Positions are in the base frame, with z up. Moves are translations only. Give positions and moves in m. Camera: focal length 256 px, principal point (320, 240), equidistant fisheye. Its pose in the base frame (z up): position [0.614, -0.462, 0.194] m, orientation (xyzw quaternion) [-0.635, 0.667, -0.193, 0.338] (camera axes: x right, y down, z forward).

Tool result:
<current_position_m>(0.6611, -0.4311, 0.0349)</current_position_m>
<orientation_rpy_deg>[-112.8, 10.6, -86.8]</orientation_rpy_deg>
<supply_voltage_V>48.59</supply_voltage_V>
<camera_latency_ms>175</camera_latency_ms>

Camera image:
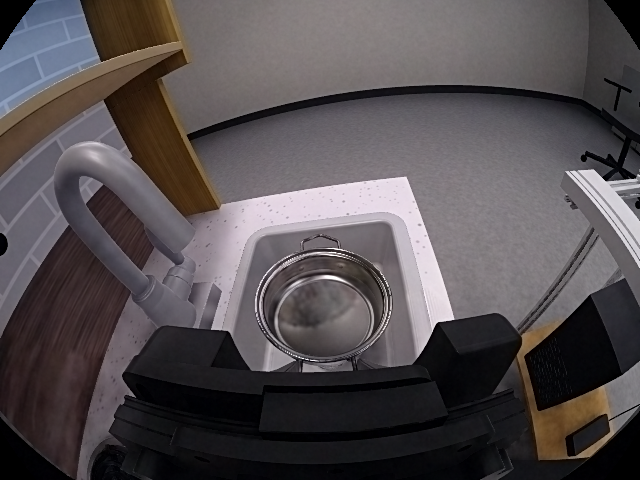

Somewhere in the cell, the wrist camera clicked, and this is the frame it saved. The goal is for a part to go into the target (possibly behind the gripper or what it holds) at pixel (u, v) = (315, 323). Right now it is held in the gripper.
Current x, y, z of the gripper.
(0.6611, -0.4311, 0.0349)

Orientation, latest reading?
[-112.8, 10.6, -86.8]
